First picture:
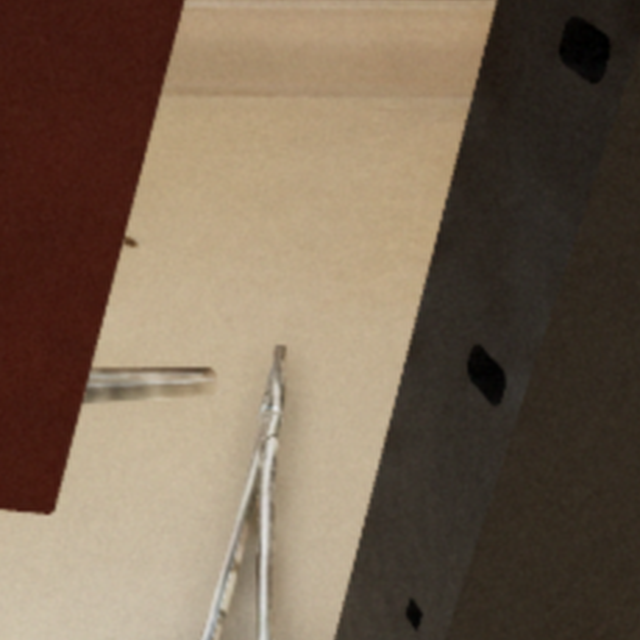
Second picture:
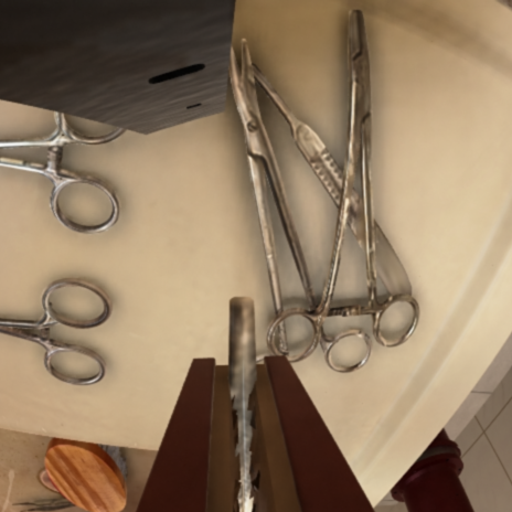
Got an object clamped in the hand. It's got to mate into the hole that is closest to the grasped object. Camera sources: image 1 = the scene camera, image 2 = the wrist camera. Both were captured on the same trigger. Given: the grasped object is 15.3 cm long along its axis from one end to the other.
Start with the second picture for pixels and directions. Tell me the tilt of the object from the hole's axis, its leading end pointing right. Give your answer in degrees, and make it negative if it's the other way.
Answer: 13
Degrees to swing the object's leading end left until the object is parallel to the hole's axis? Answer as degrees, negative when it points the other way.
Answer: 13
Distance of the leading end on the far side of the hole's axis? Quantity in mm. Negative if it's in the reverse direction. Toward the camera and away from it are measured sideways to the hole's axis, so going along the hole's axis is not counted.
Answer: -2.2
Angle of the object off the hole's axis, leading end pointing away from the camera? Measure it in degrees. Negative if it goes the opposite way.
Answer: -7
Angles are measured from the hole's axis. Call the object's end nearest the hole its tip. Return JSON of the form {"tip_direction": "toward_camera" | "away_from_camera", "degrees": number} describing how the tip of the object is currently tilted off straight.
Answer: {"tip_direction": "toward_camera", "degrees": 7}
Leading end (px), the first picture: (216,381)
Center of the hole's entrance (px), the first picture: (486,375)
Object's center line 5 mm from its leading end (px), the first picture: (157,383)
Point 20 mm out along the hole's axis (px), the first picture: (305,392)
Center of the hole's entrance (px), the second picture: (176,73)
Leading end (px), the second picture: (241,297)
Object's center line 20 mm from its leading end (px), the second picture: (242,420)
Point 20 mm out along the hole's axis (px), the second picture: (221,227)
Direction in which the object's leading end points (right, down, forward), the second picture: [-0.03, -0.89, -0.46]
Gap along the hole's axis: 28.8 mm
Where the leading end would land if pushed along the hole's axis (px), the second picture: (175,69)
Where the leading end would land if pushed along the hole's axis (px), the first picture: (492,357)
